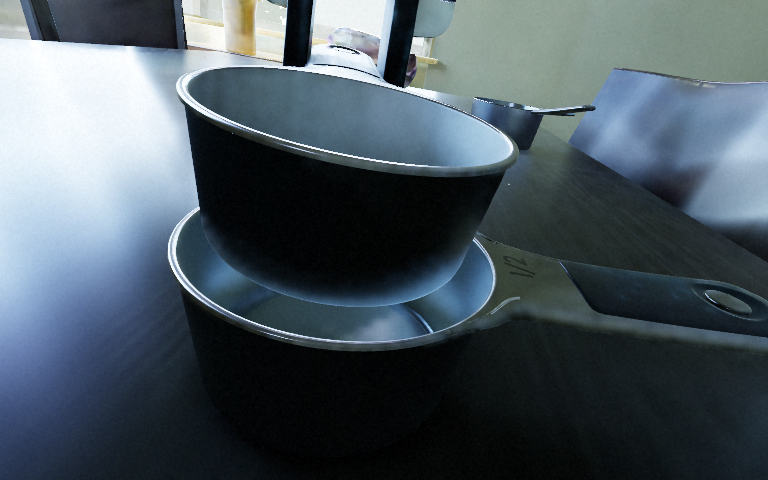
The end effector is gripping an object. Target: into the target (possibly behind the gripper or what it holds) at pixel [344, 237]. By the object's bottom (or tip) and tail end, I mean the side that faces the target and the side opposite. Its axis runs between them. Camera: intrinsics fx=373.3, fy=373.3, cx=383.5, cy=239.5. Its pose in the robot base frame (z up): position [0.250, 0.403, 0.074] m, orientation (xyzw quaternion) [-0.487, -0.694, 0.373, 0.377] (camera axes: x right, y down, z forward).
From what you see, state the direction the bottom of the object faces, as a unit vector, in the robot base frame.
[-0.06, -0.06, -1.00]
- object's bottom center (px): (339, 227)

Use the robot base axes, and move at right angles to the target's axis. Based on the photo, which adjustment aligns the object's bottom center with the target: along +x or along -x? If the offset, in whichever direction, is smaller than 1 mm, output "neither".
-x
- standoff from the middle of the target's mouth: 4.8 mm
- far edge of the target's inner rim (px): (350, 188)
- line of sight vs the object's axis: 60°

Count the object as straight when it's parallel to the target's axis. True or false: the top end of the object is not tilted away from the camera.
True

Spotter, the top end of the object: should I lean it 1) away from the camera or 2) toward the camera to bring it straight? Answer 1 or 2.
1
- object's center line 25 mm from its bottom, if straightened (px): (354, 107)
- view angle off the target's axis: 64°

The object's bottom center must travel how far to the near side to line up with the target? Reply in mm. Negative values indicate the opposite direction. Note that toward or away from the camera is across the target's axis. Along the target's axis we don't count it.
-5.2

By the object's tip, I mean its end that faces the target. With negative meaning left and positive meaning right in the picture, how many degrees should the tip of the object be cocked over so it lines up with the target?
2°
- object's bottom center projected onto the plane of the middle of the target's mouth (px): (337, 246)
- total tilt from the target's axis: 5°
